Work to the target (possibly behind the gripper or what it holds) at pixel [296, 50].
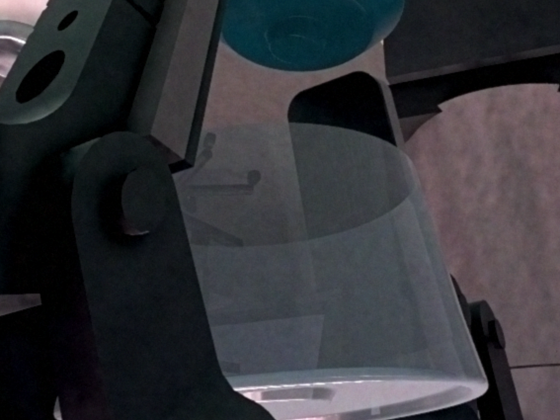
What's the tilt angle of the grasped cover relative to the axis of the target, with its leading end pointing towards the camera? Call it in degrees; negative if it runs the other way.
-1
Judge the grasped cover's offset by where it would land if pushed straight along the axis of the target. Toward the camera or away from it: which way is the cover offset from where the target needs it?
Toward
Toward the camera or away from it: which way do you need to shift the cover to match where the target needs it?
Away
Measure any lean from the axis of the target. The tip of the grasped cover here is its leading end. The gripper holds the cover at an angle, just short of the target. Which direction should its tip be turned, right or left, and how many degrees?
Right, 5 degrees
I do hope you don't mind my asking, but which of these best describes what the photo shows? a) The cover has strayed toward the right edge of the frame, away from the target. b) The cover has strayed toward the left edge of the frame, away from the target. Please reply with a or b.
b
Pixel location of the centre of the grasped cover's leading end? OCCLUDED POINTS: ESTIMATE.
[261, 196]
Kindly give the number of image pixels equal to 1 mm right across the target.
5.3
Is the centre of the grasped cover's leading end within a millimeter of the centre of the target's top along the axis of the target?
no
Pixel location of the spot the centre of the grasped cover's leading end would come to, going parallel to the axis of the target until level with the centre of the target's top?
[273, 41]
